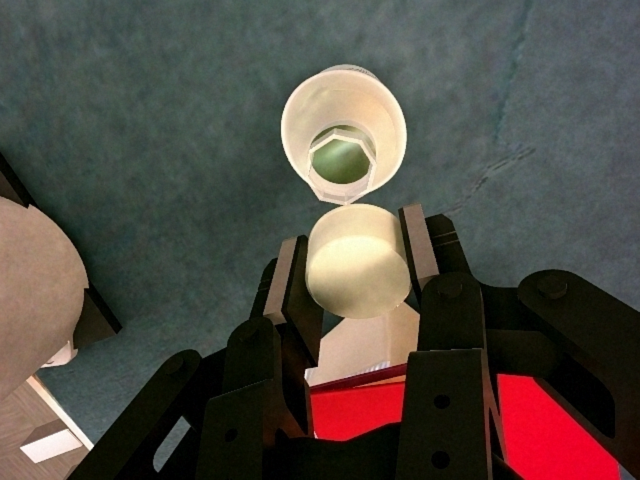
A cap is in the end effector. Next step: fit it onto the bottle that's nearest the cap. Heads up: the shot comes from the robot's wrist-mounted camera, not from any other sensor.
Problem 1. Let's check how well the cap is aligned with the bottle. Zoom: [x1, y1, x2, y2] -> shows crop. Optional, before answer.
[220, 40, 490, 310]
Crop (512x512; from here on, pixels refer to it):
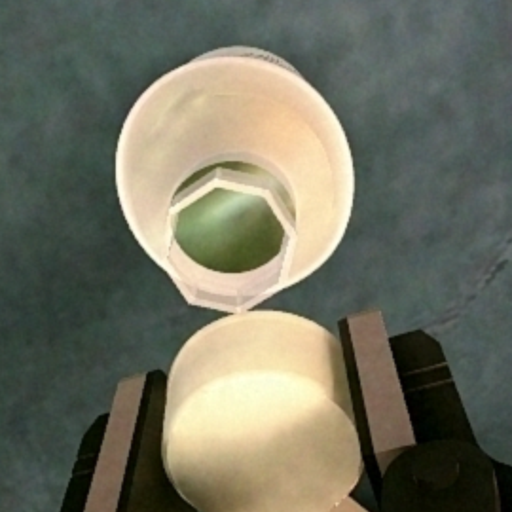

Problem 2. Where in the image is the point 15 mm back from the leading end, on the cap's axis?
(263, 450)

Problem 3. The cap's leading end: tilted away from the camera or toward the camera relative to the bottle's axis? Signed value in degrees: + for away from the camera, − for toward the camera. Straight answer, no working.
-10.4

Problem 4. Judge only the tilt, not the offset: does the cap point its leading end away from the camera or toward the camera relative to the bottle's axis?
toward

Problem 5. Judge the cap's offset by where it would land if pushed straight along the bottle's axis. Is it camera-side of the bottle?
No.

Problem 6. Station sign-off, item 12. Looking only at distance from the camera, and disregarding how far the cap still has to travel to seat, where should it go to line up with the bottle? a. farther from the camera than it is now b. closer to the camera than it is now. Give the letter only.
b

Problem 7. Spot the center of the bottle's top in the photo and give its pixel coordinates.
(227, 249)

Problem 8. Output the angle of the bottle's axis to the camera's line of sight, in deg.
14.4°

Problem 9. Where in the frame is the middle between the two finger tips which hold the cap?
(264, 409)

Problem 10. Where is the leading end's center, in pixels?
(262, 394)

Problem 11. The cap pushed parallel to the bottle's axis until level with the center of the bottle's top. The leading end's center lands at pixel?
(260, 338)

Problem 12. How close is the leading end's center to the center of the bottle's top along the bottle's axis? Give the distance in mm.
Hard to tell from nearly end-on: roughly 23 to 40 mm. A look from the side would settle it.
